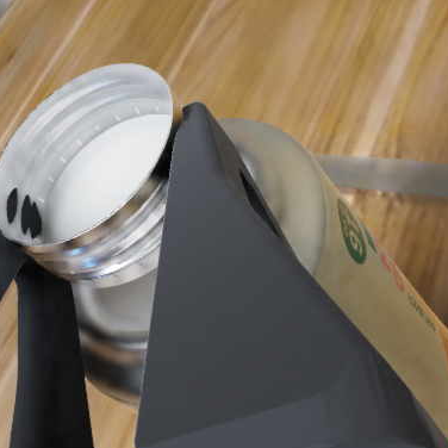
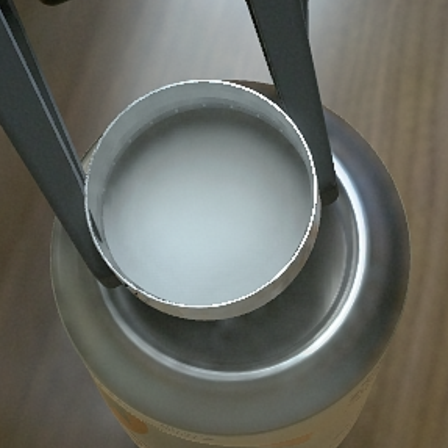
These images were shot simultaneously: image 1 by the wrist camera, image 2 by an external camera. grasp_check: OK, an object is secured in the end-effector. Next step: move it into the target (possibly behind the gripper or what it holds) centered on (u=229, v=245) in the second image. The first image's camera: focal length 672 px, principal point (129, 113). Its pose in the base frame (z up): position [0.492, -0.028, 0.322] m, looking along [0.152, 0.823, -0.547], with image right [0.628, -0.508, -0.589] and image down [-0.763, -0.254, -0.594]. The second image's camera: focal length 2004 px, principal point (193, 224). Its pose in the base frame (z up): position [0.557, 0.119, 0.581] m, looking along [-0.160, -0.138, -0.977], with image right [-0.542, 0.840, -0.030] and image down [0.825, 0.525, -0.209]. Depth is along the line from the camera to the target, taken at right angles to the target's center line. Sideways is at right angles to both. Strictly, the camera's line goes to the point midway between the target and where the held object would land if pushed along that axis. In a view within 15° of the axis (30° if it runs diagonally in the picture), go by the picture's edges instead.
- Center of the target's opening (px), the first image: (158, 225)
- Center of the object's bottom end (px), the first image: (127, 199)
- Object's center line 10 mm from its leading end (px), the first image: (98, 169)
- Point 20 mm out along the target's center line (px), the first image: (98, 171)
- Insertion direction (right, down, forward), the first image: [0.59, 0.59, 0.55]
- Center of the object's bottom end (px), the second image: (210, 214)
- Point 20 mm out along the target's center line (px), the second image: (228, 221)
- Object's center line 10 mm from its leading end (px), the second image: (204, 201)
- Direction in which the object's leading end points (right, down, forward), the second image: [0.11, 0.21, 0.97]
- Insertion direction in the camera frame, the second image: [0.03, 0.21, 0.98]
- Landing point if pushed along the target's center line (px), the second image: (212, 230)
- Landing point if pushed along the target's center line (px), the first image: (167, 235)
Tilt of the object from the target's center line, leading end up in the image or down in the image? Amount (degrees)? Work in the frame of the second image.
0°
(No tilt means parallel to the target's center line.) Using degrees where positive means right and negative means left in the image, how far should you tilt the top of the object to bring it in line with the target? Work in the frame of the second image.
5°
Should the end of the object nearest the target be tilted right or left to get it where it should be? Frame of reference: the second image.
left
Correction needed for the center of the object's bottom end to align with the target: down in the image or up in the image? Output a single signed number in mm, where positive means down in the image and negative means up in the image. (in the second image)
2.6
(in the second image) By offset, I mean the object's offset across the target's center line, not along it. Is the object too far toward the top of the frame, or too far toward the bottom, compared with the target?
Too far toward the top
